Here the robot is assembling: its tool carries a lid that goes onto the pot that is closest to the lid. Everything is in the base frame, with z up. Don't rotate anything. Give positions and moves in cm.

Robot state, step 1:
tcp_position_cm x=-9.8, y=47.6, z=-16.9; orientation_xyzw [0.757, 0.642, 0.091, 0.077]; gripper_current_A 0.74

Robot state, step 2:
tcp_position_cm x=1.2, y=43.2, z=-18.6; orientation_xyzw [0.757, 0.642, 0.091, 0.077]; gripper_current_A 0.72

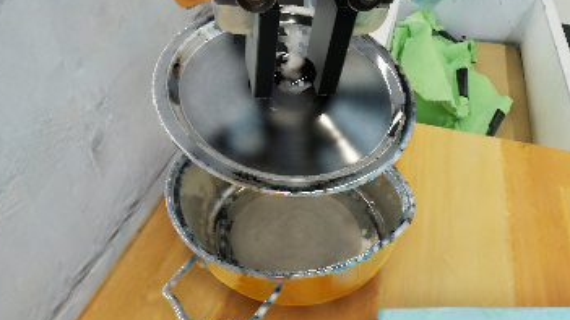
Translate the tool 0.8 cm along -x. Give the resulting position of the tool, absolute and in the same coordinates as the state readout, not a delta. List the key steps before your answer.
Now at x=1.2, y=43.2, z=-18.6
Move by x=-0.8, y=0.0, z=0.0
x: 1.2 - 0.8 = 0.4
y: 43.2 + 0.0 = 43.2
z: -18.6 + 0.0 = -18.6
=> x=0.4, y=43.2, z=-18.6
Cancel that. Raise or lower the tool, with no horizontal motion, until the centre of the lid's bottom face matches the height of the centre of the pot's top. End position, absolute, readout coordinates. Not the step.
x=1.2, y=43.2, z=-22.3
